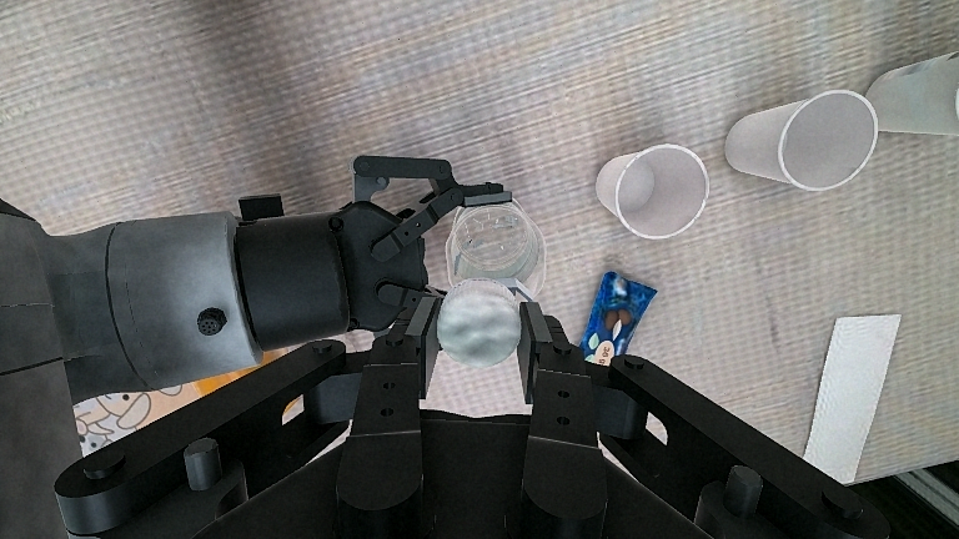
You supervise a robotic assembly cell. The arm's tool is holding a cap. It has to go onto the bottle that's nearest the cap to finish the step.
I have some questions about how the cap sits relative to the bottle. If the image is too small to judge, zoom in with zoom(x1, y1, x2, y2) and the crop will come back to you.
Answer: zoom(420, 220, 600, 400)
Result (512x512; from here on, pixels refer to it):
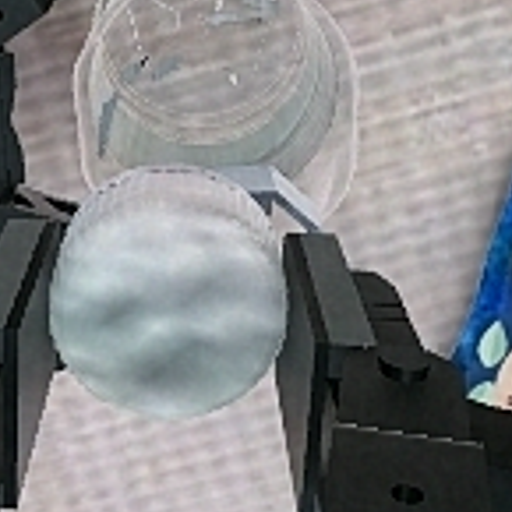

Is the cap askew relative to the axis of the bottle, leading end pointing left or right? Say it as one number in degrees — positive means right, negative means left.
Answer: 2

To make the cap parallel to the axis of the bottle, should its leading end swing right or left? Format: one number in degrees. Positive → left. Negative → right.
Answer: 2

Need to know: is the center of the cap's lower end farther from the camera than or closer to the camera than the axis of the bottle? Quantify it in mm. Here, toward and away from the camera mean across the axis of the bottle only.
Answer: Closer, 4.0 mm

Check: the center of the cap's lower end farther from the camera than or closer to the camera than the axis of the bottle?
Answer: Closer

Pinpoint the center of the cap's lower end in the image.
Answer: (170, 266)

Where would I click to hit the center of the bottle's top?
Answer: (244, 269)

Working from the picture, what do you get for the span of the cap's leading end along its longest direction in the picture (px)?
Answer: 218 px

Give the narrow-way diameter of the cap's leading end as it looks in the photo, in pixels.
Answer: 201 px

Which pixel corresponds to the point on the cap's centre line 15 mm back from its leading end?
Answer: (168, 311)

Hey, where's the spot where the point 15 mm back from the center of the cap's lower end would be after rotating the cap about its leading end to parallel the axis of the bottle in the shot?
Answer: (170, 310)

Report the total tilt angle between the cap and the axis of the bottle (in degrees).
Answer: 2°
